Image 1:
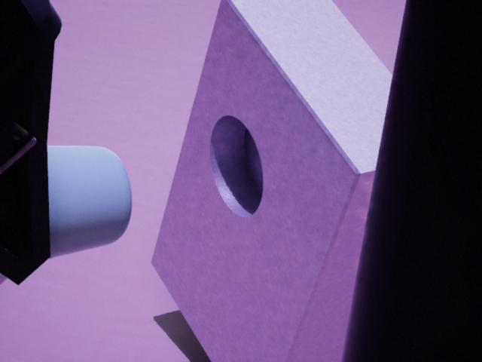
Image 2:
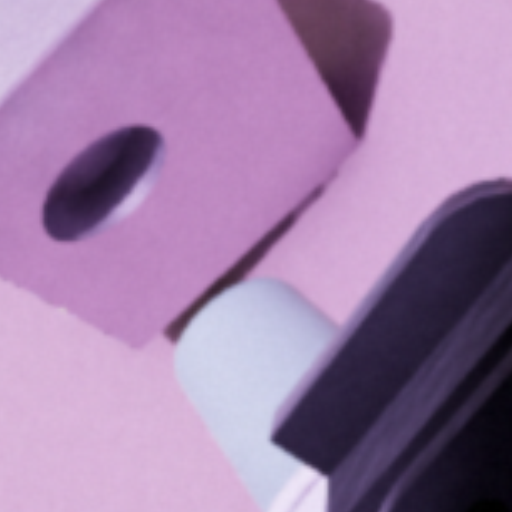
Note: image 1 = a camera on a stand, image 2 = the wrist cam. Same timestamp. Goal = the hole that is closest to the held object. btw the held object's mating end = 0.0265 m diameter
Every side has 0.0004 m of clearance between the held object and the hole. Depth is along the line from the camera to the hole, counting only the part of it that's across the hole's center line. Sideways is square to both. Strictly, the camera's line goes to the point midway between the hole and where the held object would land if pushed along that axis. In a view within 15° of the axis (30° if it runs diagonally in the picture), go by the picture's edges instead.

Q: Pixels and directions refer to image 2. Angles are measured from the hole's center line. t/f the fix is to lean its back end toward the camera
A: false

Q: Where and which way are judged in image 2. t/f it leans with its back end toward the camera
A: true
